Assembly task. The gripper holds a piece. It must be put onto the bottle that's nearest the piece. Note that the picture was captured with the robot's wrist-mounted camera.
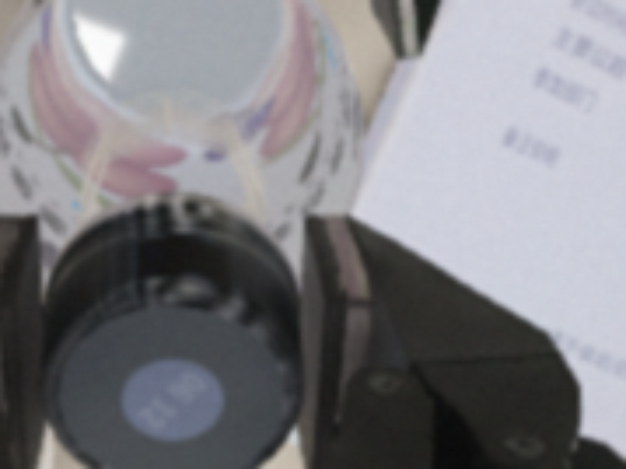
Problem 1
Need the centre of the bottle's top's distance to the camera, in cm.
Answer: 17.5 cm
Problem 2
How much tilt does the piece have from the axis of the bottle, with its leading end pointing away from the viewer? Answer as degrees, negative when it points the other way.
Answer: -11.0
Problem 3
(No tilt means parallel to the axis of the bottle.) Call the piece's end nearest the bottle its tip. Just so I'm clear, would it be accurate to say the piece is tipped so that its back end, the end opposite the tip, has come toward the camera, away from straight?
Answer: No
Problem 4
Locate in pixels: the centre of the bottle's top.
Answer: (171, 219)
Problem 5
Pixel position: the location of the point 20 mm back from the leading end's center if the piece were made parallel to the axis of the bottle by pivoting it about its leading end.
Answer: (172, 369)
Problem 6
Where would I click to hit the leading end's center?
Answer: (171, 302)
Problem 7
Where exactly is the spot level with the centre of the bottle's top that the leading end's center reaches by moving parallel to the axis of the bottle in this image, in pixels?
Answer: (171, 254)
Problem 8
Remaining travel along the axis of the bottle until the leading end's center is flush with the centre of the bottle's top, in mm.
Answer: 17 mm
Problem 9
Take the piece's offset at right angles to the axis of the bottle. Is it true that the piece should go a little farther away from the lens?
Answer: No
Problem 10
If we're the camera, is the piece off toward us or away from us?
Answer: away from us
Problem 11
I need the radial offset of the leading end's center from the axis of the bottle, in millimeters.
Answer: 5 mm
